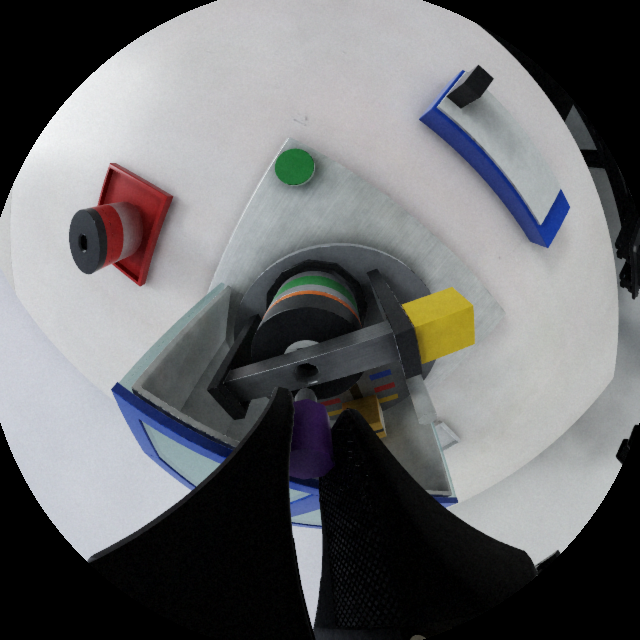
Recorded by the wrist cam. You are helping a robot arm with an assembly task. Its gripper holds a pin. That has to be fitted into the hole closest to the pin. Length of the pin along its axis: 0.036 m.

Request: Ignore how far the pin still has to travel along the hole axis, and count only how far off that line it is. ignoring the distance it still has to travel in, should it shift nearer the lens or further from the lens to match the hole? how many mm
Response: nearer the lens, 7 mm

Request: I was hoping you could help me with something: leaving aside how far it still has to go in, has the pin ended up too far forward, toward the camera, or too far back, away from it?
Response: back

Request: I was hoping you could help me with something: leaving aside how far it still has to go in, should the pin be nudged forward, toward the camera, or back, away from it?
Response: forward

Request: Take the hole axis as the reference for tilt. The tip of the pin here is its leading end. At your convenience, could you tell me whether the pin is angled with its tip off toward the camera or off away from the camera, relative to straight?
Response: Away

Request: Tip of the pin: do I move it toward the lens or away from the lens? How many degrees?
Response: Toward the lens, 9.7°

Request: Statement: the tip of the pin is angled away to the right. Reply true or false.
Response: false

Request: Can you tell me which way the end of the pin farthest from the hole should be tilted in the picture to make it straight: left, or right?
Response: Left
